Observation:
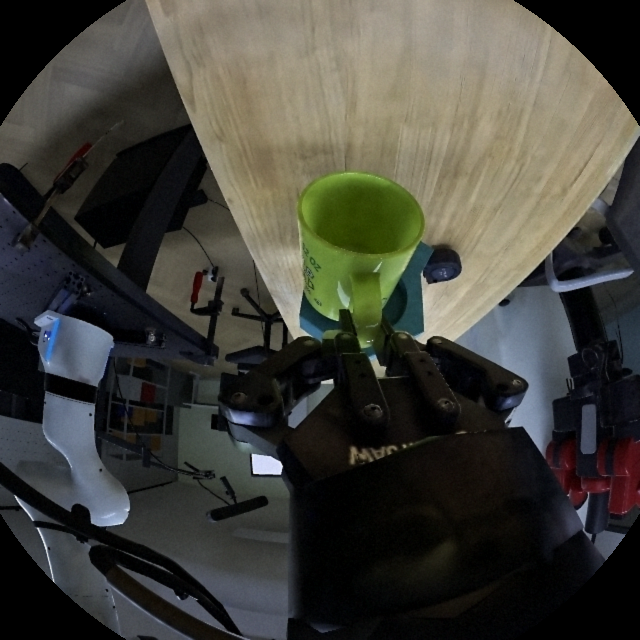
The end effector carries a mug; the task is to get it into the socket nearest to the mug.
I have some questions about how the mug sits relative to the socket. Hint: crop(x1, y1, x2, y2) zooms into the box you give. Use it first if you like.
crop(240, 170, 480, 410)
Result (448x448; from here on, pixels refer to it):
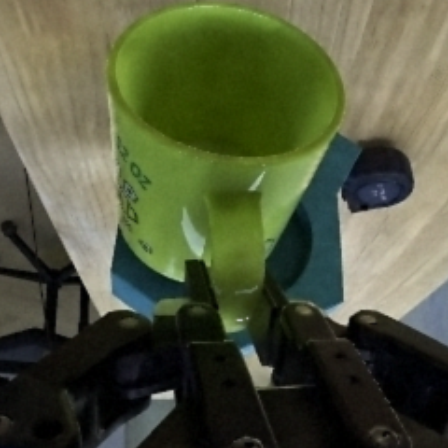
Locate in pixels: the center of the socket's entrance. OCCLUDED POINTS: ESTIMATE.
x=234, y=225
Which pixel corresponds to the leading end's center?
x=200, y=209
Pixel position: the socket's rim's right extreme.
x=311, y=252
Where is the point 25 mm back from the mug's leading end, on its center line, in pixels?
x=206, y=181
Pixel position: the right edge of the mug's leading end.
x=278, y=235
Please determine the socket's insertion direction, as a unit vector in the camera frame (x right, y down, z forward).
[-0.04, 0.38, 0.92]
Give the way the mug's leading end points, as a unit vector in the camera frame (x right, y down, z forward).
[-0.02, 0.39, 0.92]
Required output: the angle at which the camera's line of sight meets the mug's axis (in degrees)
32
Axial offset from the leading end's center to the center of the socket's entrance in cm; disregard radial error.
1.40 cm
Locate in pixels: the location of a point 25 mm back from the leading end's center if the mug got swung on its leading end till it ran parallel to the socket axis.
x=207, y=181
